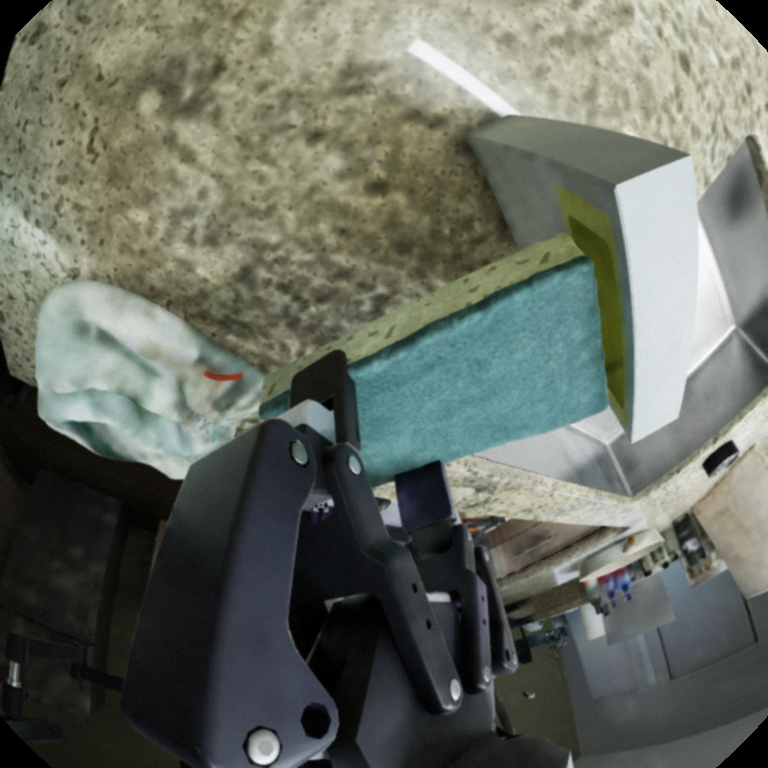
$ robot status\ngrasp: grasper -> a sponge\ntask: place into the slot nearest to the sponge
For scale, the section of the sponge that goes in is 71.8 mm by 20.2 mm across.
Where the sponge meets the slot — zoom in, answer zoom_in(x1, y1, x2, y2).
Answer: zoom_in(370, 130, 730, 490)
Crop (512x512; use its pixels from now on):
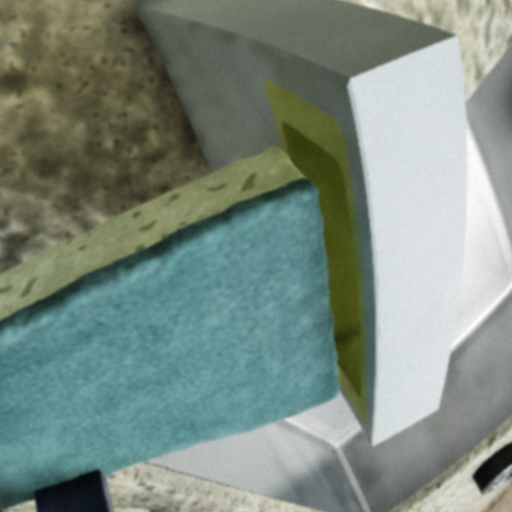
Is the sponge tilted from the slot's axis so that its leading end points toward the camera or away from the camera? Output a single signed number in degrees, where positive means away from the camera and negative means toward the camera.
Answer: -4.1
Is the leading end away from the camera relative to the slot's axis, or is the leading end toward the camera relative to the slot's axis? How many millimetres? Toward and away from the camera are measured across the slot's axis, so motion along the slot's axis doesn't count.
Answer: away, 3.3 mm
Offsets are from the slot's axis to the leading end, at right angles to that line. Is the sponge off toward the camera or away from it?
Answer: away
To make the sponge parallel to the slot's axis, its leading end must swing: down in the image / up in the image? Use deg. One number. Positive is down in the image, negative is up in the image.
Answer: -4.1
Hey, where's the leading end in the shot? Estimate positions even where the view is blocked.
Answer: (322, 283)
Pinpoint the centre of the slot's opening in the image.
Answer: (332, 276)
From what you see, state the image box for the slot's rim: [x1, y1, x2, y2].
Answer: [282, 121, 361, 394]
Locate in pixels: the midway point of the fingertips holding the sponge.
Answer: (6, 396)
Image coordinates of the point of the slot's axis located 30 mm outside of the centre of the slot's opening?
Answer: (221, 332)
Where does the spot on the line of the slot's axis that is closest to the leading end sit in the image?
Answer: (325, 280)
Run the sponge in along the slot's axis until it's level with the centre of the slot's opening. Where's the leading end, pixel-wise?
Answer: (329, 280)
